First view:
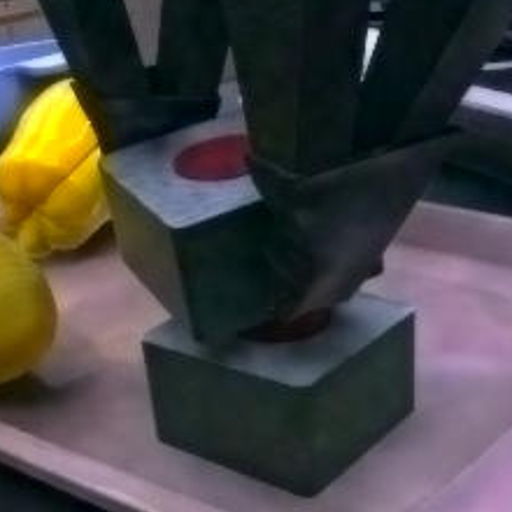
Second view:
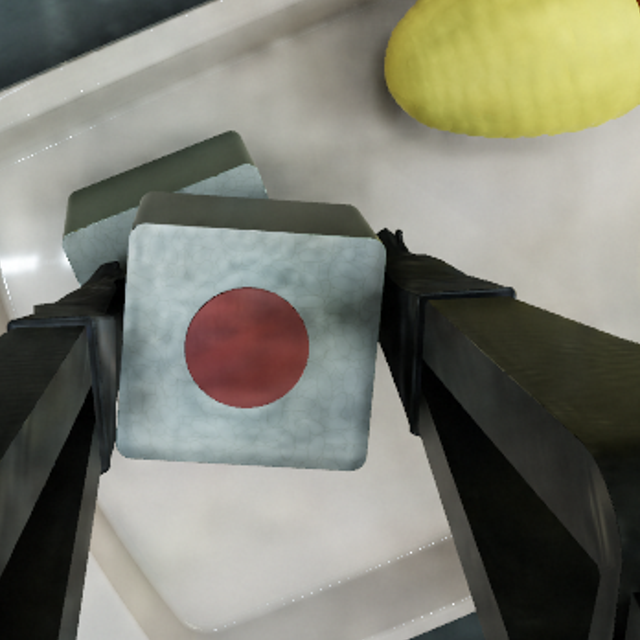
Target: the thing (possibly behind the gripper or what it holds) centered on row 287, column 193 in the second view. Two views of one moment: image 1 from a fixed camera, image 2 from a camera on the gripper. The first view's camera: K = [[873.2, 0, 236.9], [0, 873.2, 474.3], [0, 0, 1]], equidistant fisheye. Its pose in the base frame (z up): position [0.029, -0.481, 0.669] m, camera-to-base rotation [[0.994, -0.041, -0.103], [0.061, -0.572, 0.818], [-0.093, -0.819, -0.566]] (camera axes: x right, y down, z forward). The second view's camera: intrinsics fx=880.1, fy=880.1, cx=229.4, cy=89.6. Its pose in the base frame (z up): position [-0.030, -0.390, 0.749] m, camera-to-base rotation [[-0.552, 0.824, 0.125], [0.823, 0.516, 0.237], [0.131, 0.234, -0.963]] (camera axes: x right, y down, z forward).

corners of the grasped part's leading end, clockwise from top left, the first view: (120, 261), (283, 200), (389, 274), (200, 351)
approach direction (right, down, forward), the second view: [-0.13, -0.23, 0.96]
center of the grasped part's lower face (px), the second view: (243, 299)
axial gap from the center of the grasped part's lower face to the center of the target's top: 8 mm
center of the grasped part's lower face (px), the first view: (247, 265)
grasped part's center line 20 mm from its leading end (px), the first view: (229, 165)
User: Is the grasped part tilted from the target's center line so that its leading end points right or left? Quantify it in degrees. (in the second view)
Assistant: right, 4.0 degrees
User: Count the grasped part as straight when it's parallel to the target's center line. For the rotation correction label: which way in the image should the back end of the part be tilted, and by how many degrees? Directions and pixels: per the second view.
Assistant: Right, 4.0°
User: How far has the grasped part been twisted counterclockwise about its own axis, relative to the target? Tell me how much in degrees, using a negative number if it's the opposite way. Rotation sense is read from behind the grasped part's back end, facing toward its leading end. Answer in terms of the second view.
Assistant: -24.9
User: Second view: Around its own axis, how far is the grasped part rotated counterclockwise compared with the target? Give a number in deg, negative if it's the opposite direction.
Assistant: -24.9
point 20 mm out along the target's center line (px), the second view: (204, 344)
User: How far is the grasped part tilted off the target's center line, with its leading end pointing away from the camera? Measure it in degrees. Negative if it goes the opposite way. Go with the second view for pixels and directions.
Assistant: 8.7
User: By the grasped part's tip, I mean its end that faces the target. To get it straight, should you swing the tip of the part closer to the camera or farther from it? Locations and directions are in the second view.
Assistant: closer
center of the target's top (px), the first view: (279, 316)
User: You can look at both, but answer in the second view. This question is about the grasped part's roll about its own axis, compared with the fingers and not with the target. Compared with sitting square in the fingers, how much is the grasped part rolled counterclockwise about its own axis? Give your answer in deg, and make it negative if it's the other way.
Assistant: -7.4
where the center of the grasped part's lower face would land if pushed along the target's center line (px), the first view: (250, 304)
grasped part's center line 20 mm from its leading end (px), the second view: (249, 345)
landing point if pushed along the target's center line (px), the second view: (237, 279)
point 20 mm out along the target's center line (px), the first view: (270, 209)
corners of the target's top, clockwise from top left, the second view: (56, 238), (256, 160), (320, 332), (133, 407)
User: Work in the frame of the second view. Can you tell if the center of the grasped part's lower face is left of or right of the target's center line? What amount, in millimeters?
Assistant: right, 8 mm
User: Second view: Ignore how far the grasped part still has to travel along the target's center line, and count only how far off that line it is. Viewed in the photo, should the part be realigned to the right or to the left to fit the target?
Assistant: Left
